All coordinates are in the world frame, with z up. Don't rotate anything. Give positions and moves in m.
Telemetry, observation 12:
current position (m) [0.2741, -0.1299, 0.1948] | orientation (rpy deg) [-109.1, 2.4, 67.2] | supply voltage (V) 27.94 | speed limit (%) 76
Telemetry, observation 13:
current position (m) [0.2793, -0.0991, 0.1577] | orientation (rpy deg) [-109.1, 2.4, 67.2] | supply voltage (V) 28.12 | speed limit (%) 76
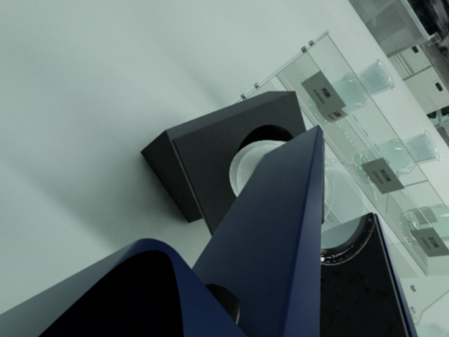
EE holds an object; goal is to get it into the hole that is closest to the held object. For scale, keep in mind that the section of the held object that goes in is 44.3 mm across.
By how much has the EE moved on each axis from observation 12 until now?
[0.0052, 0.0308, -0.0371]
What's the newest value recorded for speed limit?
76%
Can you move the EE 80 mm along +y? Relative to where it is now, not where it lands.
[0.0000, 0.0800, 0.0000]
